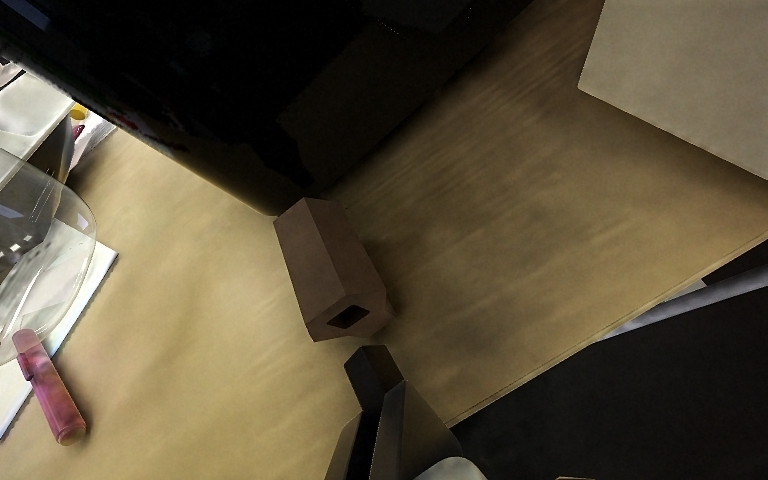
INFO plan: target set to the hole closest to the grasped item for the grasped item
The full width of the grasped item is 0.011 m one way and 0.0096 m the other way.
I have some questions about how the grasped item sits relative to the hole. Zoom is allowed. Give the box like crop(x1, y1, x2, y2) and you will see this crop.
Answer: crop(290, 280, 420, 410)
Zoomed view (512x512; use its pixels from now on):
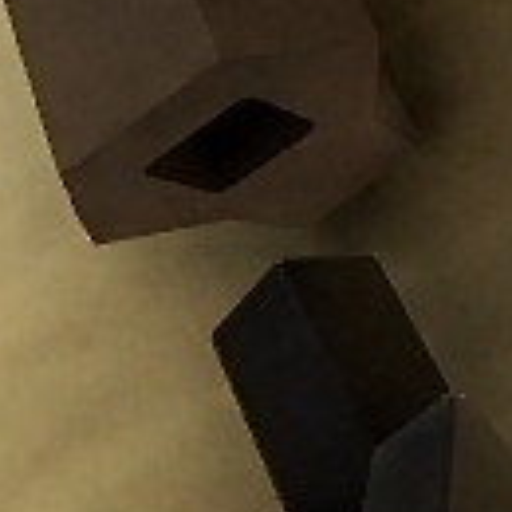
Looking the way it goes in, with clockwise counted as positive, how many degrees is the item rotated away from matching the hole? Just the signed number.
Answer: -17
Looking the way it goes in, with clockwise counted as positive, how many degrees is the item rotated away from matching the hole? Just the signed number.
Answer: -17
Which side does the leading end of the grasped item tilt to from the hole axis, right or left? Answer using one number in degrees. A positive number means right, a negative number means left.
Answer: -3
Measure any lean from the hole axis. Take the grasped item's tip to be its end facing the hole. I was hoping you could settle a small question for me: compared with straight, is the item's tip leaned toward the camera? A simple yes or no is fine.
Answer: No
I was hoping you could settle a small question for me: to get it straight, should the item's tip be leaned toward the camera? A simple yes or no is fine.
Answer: Yes
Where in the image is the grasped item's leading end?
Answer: [292, 288]
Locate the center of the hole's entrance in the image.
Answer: [233, 147]
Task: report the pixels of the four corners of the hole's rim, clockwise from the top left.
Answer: [137, 172], [247, 94], [321, 124], [221, 194]
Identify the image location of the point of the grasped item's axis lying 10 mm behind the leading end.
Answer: [354, 414]
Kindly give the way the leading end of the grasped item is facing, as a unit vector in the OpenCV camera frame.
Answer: [-0.48, -0.64, 0.60]
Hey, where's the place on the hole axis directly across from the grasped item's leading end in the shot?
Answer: [292, 288]
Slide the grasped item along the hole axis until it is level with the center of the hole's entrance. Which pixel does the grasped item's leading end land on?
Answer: [233, 148]
